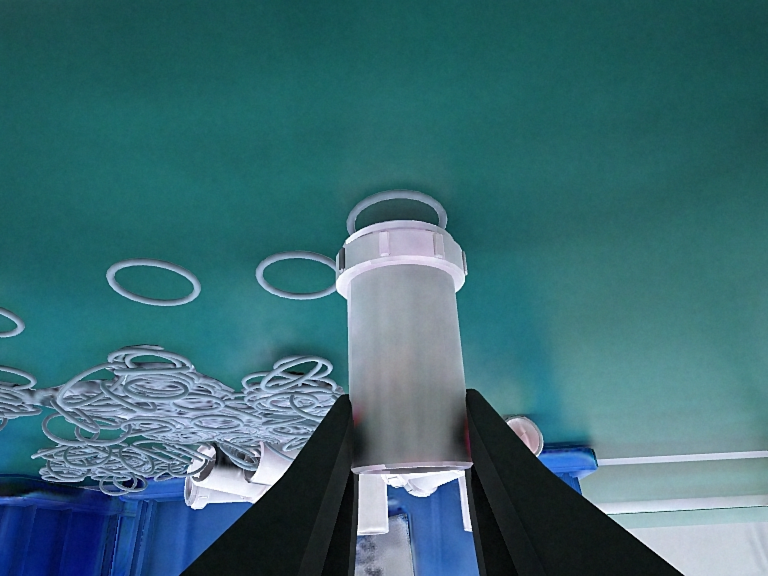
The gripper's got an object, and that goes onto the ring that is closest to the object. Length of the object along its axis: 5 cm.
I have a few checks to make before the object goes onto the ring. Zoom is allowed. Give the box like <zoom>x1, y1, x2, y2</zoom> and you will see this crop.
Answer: <zoom>180, 90, 610, 520</zoom>
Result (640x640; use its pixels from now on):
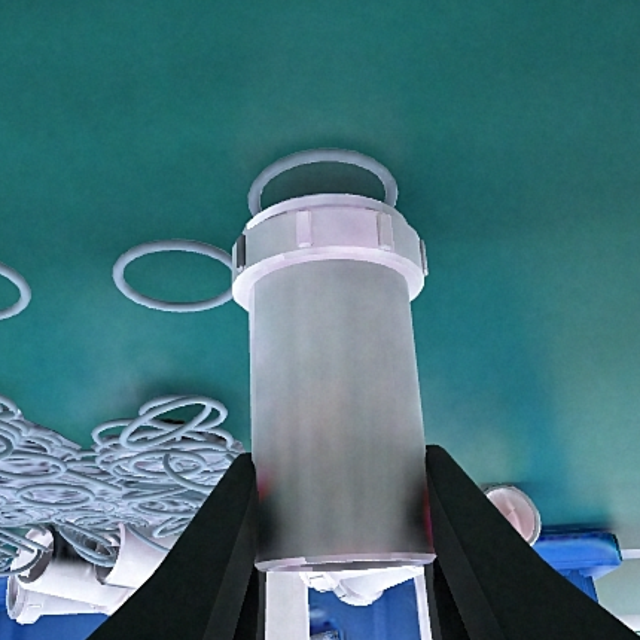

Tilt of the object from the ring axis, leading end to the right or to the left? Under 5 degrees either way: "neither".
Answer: neither

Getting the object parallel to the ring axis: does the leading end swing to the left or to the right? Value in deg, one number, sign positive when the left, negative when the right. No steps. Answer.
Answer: 0

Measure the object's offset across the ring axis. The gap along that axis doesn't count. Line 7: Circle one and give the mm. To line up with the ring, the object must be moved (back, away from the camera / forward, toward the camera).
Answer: Forward, toward the camera, 1.7 mm

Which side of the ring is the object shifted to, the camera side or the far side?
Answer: The far side, 1.7 mm.

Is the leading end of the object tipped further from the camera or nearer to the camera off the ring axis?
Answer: Nearer

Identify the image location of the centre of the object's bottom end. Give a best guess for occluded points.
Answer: (324, 233)

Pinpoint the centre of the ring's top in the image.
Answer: (322, 204)

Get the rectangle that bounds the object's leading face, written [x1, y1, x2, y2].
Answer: [241, 190, 407, 268]

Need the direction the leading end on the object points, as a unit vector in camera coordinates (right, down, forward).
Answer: [-0.04, -0.92, 0.39]

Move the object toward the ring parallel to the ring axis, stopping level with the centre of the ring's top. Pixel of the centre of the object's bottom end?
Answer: (323, 210)

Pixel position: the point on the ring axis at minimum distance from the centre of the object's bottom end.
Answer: (324, 227)

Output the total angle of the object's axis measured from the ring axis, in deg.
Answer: 7 degrees
